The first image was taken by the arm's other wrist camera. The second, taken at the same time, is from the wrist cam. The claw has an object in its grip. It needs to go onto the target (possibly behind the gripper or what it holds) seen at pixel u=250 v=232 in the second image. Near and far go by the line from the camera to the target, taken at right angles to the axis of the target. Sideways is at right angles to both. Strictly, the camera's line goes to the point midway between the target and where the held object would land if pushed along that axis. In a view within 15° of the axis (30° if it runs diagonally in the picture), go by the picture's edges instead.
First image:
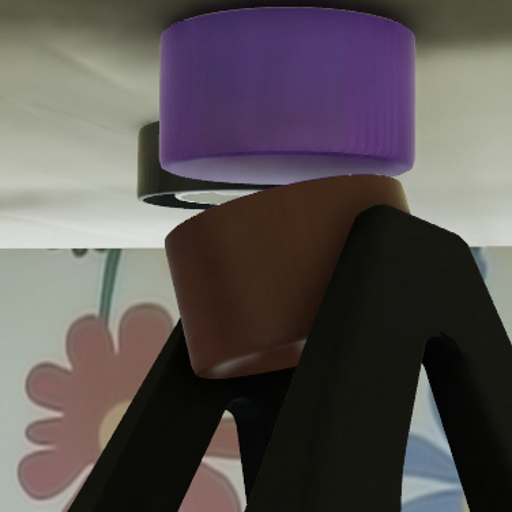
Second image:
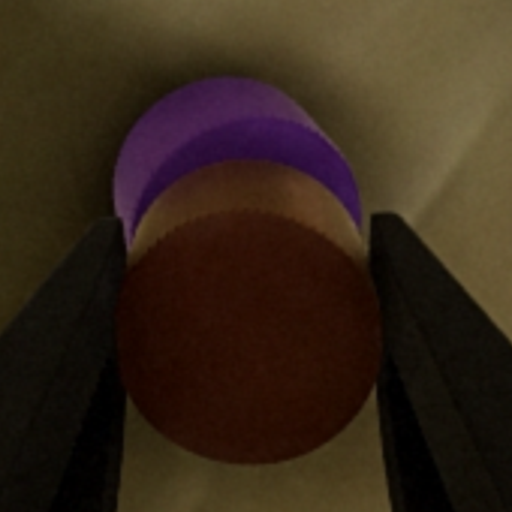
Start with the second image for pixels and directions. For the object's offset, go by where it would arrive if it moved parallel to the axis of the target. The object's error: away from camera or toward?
Away from the camera.

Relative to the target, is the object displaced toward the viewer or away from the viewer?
Away from the viewer

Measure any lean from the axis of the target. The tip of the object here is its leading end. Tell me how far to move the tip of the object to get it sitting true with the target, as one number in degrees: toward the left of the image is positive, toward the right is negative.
12°

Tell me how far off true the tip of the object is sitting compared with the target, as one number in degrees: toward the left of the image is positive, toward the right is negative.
-12°

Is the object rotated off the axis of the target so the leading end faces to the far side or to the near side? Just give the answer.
Far side

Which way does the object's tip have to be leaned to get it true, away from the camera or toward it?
Toward
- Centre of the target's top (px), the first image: (286, 171)
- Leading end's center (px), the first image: (283, 215)
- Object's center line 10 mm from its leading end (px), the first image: (302, 295)
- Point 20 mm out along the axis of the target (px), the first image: (285, 333)
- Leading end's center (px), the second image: (247, 272)
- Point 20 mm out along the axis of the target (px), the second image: (298, 318)
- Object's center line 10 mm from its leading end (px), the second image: (247, 311)
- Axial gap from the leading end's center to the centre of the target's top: 5.7 mm
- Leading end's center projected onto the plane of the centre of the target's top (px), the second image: (235, 249)
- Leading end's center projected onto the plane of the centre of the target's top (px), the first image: (283, 168)
